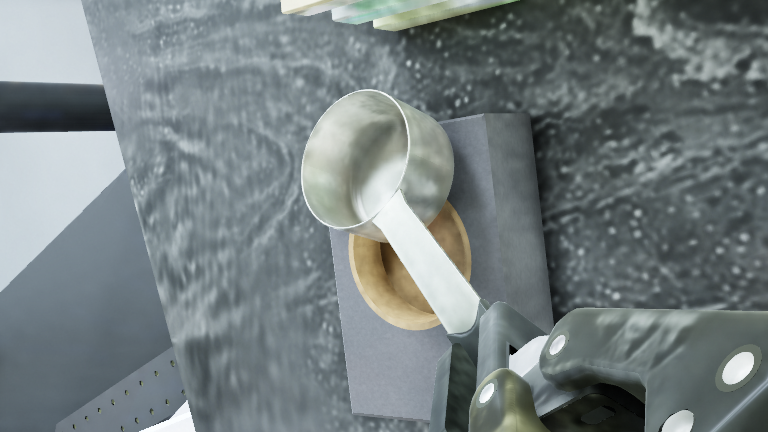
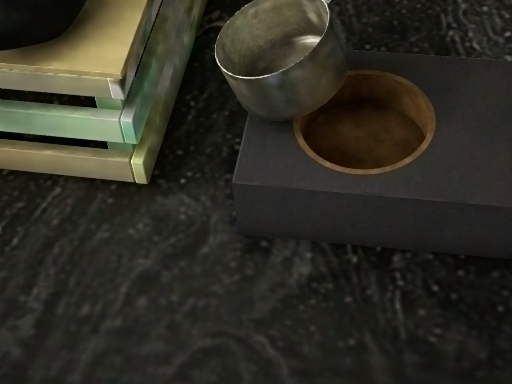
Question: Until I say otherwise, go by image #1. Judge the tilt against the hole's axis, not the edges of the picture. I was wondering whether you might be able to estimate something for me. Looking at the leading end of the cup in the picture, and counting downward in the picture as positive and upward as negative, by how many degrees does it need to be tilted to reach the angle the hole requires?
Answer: -18°
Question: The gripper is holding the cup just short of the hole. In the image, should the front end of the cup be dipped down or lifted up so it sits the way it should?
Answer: up
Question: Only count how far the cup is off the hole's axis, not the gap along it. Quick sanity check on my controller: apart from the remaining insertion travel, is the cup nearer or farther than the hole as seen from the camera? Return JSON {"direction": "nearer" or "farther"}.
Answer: {"direction": "nearer"}
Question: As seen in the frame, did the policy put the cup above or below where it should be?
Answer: Above
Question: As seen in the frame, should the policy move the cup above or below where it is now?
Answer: Below
